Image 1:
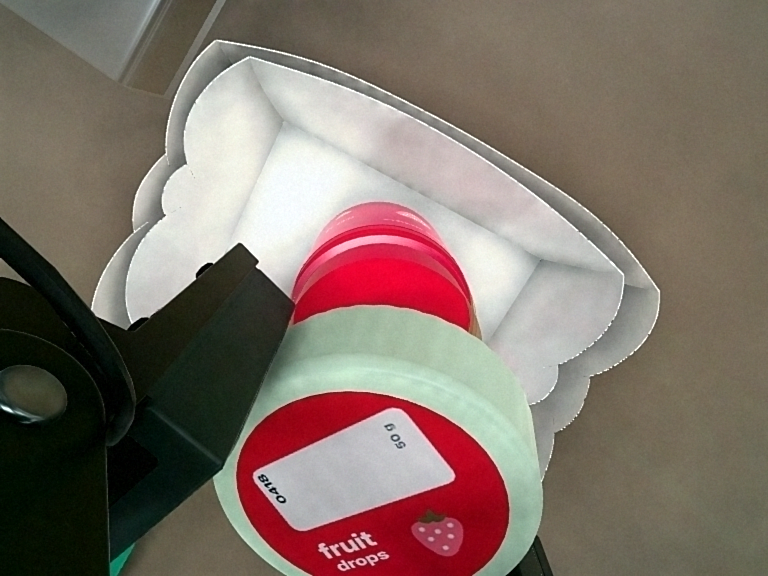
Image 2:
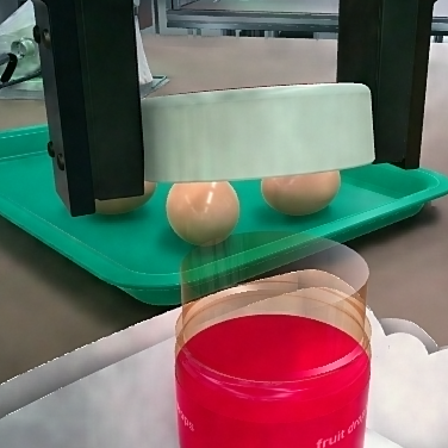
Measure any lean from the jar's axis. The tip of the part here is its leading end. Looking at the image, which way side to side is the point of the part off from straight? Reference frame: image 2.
Right
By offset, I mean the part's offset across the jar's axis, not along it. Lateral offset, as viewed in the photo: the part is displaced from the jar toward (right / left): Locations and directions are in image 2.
Left
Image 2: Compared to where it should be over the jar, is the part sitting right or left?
left
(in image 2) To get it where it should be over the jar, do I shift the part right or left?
right
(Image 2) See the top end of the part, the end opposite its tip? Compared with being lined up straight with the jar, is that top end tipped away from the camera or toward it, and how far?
Away from the camera, 12 degrees.
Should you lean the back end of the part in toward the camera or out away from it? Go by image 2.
toward
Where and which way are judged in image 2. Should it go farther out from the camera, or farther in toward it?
Farther in toward the camera, 1.6 mm.
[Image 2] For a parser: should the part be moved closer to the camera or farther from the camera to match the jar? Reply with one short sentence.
It should be moved closer to the camera.
